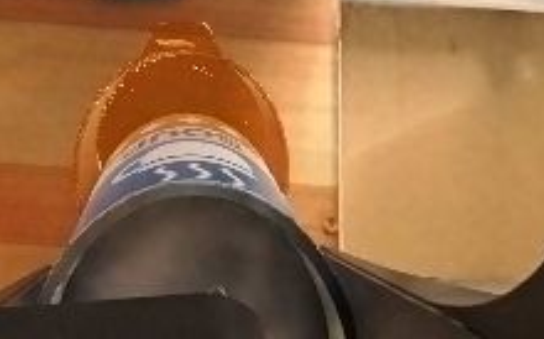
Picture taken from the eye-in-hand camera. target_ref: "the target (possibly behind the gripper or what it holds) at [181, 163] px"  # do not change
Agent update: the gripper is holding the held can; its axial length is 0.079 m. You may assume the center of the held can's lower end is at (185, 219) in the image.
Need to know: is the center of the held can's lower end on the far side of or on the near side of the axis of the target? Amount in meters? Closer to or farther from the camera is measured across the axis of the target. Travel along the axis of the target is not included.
0.0106 m to the far side
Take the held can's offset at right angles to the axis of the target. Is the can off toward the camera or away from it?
away
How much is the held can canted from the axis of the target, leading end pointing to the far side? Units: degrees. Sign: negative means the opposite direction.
0.6
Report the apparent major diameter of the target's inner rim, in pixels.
235
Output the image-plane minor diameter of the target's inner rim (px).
204
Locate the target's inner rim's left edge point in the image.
(77, 172)
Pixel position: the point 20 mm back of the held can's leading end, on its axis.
(186, 246)
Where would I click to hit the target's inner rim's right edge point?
(284, 155)
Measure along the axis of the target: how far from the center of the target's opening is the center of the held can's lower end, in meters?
Can't tell exactly from this far: probably 0.0110 to 0.0350 m. A closer look would help.
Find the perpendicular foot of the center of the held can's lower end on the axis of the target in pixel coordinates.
(182, 184)
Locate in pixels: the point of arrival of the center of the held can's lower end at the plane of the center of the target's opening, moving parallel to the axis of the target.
(183, 195)
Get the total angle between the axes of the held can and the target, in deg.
0.6
